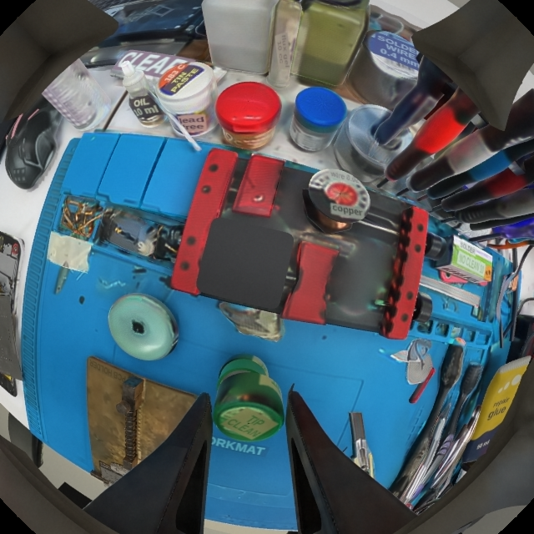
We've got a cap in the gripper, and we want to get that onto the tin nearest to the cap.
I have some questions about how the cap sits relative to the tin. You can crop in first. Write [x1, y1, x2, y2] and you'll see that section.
[210, 320, 320, 430]
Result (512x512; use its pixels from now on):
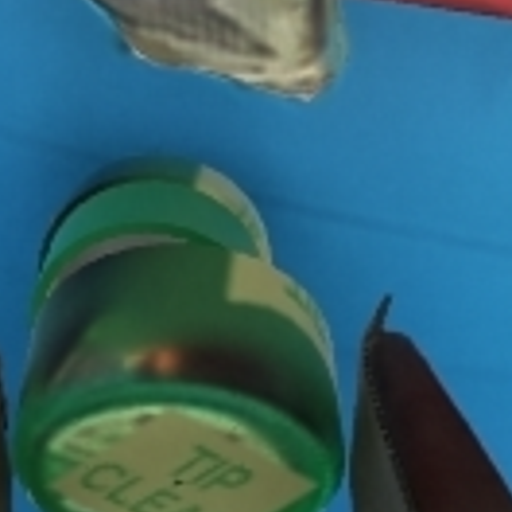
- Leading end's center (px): (181, 358)
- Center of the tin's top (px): (149, 331)
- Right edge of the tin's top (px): (271, 341)
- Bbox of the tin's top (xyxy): [28, 221, 271, 433]
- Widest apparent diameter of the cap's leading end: 300 px
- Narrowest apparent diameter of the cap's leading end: 211 px
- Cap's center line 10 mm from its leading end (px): (179, 428)
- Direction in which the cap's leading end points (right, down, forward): [-0.04, -0.21, 0.98]
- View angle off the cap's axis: 43°
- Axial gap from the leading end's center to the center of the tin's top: 10.1 mm
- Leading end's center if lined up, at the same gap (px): (144, 374)
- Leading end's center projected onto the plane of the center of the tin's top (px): (183, 316)
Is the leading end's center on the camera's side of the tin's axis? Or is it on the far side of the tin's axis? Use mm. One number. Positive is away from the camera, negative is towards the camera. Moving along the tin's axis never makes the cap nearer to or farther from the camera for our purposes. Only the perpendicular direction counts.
-2.3
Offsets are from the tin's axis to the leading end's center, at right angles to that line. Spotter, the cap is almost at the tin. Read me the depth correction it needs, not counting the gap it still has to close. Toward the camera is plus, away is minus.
-2.3 mm
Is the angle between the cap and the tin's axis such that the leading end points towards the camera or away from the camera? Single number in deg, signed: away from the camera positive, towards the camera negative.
-16
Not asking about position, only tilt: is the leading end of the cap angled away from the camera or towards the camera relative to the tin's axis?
Towards
